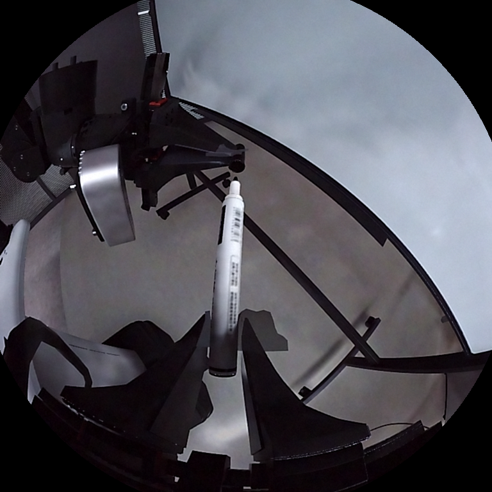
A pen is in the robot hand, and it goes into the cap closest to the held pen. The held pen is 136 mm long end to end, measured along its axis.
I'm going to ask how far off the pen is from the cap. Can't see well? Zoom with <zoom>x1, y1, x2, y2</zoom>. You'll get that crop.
<zoom>190, 120, 290, 220</zoom>
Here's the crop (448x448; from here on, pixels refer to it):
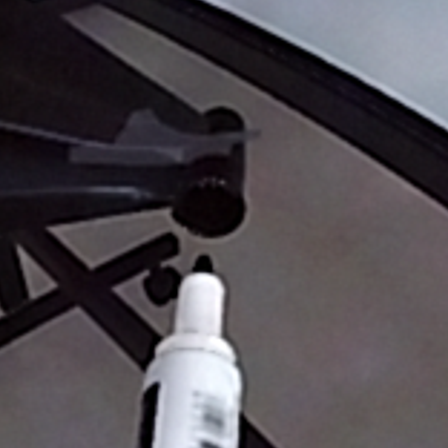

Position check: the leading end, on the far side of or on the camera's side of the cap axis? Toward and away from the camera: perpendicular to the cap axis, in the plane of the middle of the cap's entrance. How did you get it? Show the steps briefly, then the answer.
Leading end at [204, 255], cap at [209, 209]
Gap along the axis ≈ 20.3 mm
Pushed straight in, it lands at [212, 196]
Its miss has a component of 13.6 px towards the camera
Scale that way ≈ 4.21 px/mm
Offset = 13.6 / 4.21 = 3.2 mm
=> camera's side

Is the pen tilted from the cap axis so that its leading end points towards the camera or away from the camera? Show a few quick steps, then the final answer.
If it were straight, the pen would be seen about 36° from end-on
It's seen about 46° from end-on
Its rear end leans 46 - 36 = 10° away from the camera, so its leading end points towards the camera
=> towards
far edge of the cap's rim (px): [206, 233]
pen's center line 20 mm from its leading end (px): [196, 343]
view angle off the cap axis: 33 deg
